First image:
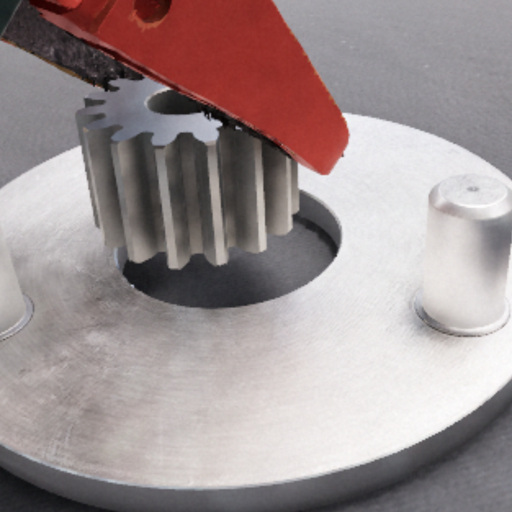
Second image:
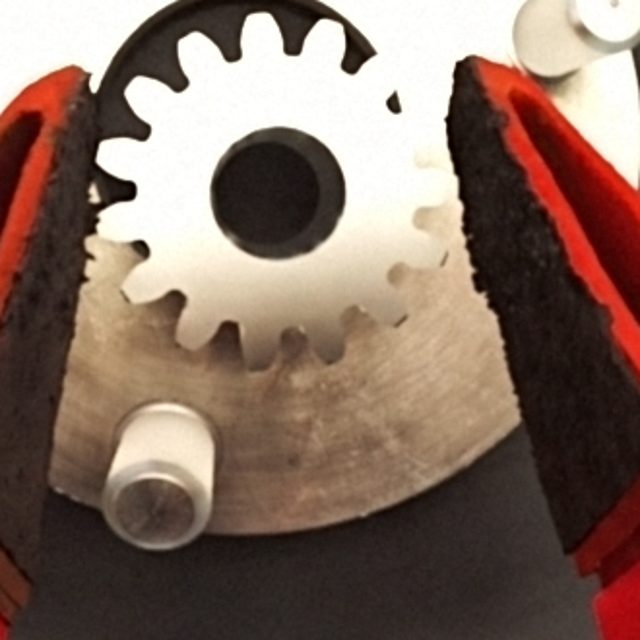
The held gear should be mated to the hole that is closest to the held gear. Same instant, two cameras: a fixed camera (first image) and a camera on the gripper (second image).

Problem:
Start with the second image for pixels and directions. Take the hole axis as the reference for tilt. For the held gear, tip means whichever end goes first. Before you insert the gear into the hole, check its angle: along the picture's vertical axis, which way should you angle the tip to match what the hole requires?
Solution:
Up
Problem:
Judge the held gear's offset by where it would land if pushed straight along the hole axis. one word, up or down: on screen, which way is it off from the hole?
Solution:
down
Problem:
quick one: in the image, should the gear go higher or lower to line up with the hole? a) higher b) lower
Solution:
a
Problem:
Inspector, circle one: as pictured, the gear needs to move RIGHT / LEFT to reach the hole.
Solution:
Left
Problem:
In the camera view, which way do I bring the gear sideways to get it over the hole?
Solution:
To the left
